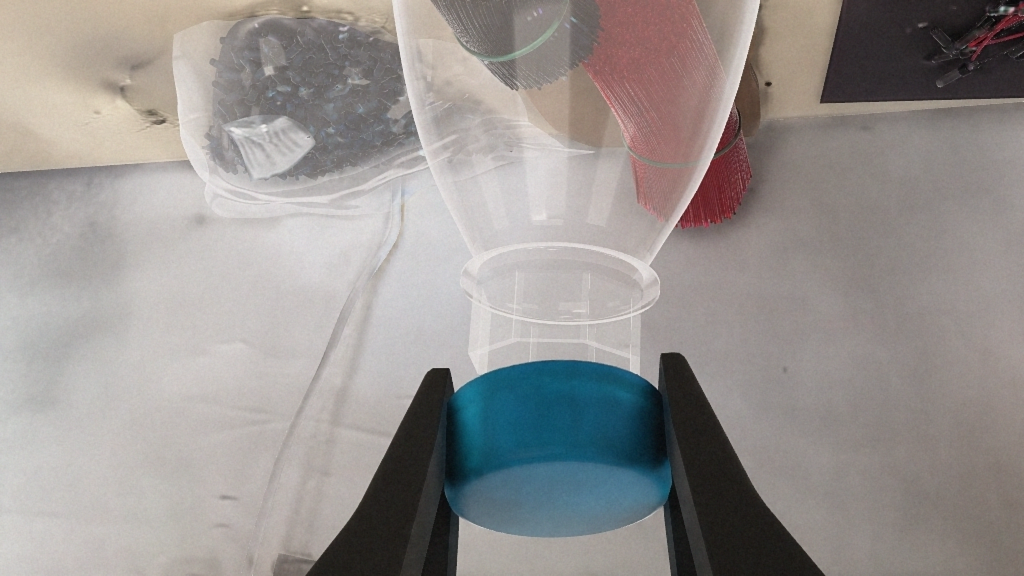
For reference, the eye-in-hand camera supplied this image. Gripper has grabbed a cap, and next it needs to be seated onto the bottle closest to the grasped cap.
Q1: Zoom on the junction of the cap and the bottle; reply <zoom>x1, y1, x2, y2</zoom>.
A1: <zoom>400, 266, 710, 576</zoom>
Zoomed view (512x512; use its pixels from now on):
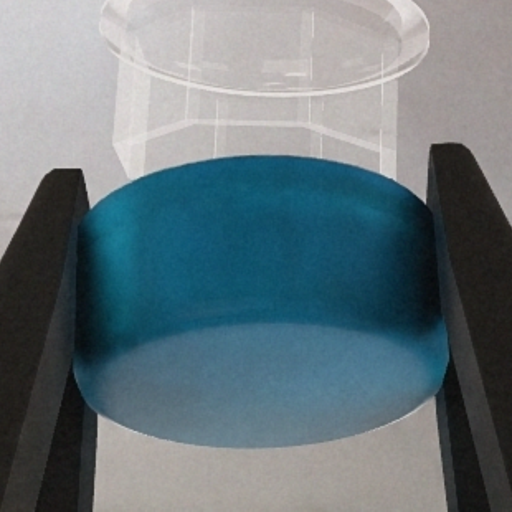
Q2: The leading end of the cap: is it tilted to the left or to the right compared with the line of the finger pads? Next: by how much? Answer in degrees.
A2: Left, 1°
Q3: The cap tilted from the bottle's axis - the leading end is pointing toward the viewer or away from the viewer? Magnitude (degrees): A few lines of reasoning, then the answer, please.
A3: If it were straight, the cap would be seen about 75° from end-on
It's seen about 64° from end-on
Its back end leans 75 - 64 = 11° toward the viewer, so its leading end points away from the viewer
So: Away, 11°
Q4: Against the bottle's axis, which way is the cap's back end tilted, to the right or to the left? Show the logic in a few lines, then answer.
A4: Leading end at (255, 240)
10 mm back along its center line: (259, 344)
If it were straight, that would be at (249, 350)
The difference has a component of 9.4 px to the right
At about 11.44 px/mm, that's 9.4 / 11.44 = 0.8 mm
Its back end leans asin(0.8 / 10) = 5° that way, so its leading end points to the left
So: Right
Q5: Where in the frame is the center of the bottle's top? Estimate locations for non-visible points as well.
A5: (256, 165)
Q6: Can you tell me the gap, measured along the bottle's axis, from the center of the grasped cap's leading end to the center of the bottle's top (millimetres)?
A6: 7.0 mm
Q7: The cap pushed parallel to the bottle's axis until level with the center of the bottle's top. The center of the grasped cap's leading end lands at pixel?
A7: (258, 166)
